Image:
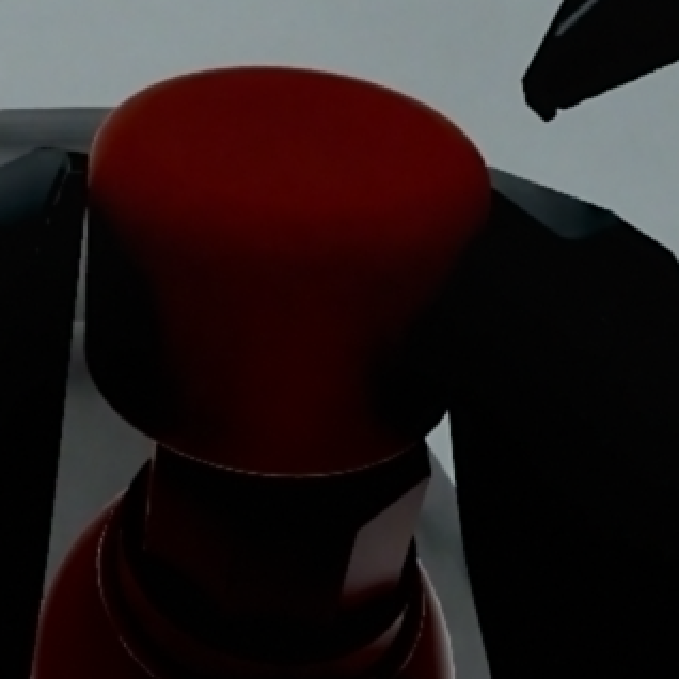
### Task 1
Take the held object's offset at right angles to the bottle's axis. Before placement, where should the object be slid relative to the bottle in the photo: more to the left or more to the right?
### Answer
It should be slid more to the right.
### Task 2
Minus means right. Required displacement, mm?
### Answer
-3.1 mm
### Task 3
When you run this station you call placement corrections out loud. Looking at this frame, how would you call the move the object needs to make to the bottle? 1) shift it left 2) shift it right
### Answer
2
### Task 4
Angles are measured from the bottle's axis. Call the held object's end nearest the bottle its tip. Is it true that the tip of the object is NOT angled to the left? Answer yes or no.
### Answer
yes
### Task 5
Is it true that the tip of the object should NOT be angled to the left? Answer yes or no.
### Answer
no
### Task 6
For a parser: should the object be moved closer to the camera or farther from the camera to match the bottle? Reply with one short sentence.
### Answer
It should be moved farther from the camera.
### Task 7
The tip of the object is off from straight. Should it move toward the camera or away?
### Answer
away
